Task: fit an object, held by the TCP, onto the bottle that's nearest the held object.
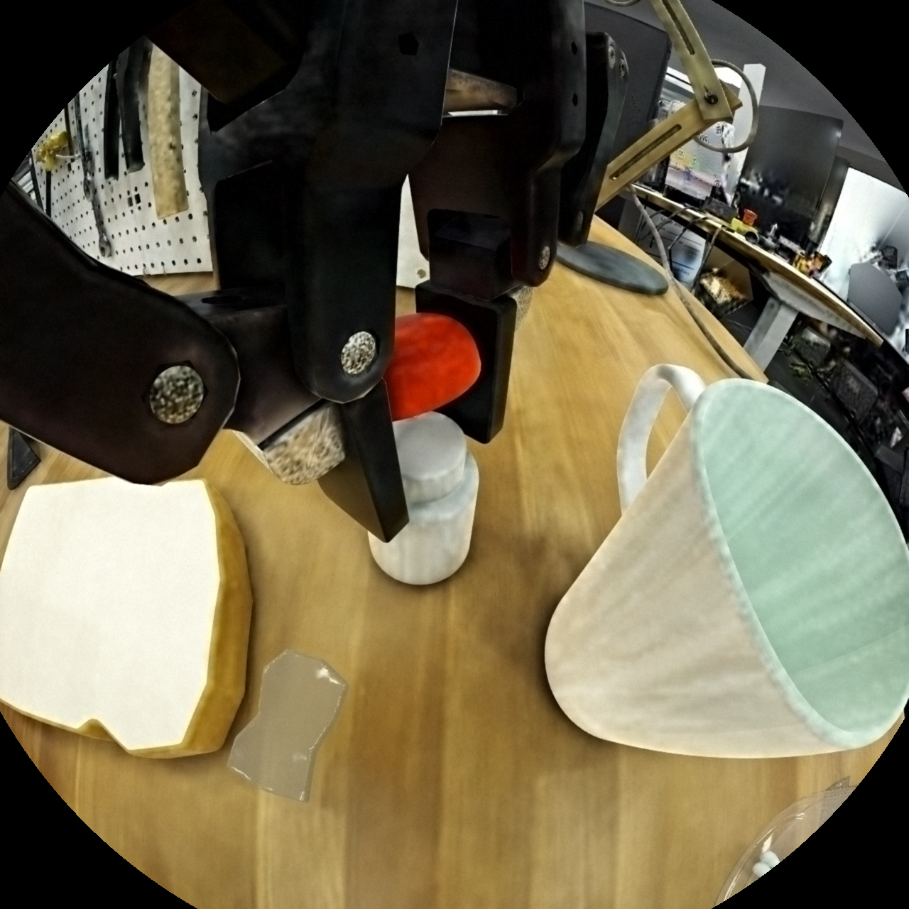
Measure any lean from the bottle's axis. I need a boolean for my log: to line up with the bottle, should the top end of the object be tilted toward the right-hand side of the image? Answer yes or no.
yes
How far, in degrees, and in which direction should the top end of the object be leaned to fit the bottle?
15° to the right
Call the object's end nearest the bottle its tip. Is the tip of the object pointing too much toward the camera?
Yes
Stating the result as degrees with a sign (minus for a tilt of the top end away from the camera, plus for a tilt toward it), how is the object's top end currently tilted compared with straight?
-13°
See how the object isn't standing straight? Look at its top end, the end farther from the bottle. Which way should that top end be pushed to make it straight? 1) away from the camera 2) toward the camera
2
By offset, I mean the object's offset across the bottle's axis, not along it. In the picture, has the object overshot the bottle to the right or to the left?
It has overshot to the left.
